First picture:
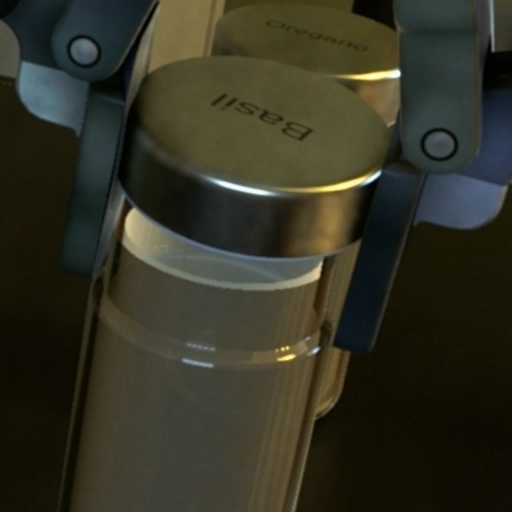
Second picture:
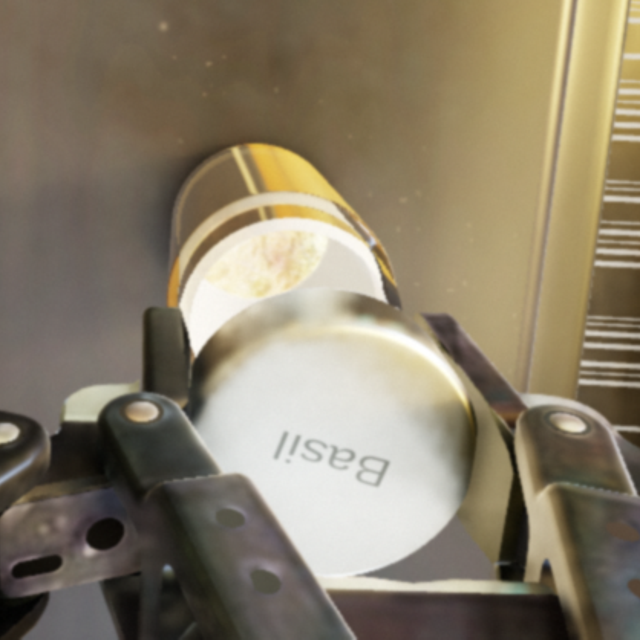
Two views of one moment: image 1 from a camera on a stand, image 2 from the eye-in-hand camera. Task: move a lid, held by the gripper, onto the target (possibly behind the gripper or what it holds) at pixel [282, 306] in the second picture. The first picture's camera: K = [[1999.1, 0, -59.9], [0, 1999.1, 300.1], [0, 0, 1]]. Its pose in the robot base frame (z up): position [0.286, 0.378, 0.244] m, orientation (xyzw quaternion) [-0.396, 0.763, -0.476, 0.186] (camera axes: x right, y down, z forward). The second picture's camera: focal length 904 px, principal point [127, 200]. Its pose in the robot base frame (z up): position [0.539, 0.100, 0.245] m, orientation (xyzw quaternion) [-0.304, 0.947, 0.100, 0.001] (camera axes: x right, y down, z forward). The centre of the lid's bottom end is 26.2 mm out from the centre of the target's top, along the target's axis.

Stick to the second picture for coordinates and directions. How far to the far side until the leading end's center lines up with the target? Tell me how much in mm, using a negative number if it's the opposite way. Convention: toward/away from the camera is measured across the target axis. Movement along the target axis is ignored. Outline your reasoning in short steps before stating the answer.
The second picture: leading end at [314, 411], target at [282, 306]
The first picture: leading end at [245, 188], target at [213, 296]
Let g be the gap along the axis, d the offset away from the second picture's camera, and s the offset to the right in the second picture
s ≈ -0.5 mm
In the second picture it looks 17.8 mm out along the axis: 0.32 g + 0.95 d = 17.8
In the first picture it looks 18.8 mm out along the axis: 0.89 g - 0.44 d + 0.12 s = 18.8
Solving: g = 26.1 mm, d = 9.9 mm
Final answer: -9.9

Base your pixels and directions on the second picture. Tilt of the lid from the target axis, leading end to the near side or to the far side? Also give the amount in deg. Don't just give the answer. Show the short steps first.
If it were straight, the lid would be seen about 25° from end-on
It's seen about 32° from end-on
Its rear end leans 32 - 25 = 7° to the far side, so its leading end points to the near side
Final answer: near side, 7°

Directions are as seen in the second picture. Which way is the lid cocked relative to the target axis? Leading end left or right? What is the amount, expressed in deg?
0°

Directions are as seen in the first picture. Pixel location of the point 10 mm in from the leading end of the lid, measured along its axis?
[257, 137]

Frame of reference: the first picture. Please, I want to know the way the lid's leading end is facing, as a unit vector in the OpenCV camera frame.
[-0.10, 0.81, 0.58]

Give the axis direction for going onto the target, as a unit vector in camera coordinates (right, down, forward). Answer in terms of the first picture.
[-0.09, 0.87, 0.48]

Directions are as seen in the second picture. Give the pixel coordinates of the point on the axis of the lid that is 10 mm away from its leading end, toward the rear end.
[326, 445]

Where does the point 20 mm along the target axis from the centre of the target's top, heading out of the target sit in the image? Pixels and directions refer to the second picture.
[294, 342]

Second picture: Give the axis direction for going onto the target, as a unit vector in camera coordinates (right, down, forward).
[0.06, -0.19, 0.98]

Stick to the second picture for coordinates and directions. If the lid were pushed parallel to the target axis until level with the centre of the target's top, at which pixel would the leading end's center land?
[295, 354]

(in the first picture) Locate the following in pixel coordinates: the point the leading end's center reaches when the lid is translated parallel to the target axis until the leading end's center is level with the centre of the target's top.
[220, 323]

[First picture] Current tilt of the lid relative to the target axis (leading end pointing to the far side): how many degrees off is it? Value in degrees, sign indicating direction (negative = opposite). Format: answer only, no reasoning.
6

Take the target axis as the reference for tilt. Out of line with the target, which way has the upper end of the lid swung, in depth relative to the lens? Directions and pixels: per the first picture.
Toward the lens
